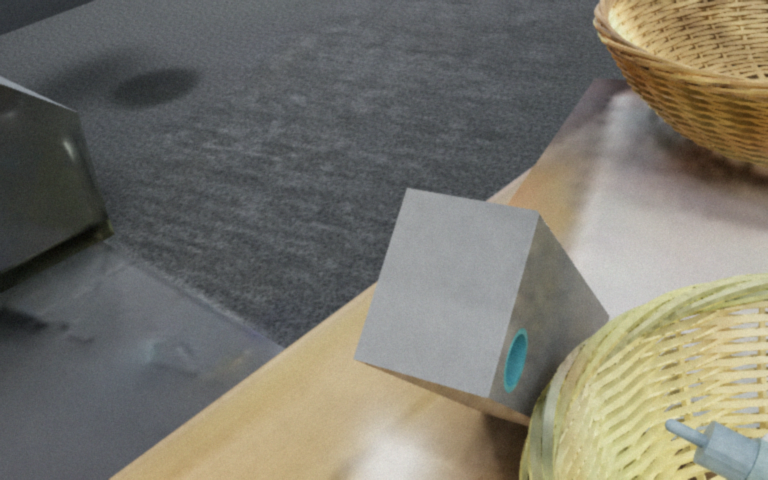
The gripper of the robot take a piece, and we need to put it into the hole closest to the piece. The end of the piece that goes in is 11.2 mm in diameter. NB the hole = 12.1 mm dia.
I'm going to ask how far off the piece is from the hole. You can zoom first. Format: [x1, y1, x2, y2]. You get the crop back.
[298, 10, 768, 480]
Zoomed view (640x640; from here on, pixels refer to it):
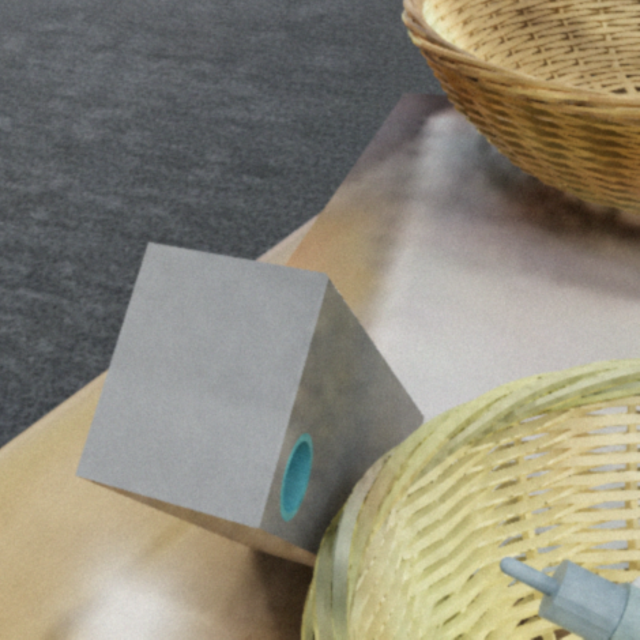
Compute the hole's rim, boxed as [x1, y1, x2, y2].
[283, 441, 310, 513]
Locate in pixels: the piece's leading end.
(500, 561)
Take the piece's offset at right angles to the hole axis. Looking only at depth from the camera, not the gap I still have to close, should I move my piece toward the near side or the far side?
Toward the far side.
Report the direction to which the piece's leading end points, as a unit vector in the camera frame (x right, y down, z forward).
[-0.87, -0.43, 0.24]
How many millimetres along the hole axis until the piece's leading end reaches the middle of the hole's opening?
33.8 mm
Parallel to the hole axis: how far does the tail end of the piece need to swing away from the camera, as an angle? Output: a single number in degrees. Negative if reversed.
-14
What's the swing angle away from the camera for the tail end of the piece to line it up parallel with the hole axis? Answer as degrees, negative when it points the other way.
-14
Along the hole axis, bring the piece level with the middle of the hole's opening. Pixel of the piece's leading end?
(285, 502)
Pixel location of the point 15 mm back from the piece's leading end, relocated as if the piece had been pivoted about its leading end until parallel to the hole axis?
(609, 591)
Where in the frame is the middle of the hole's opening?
(296, 477)
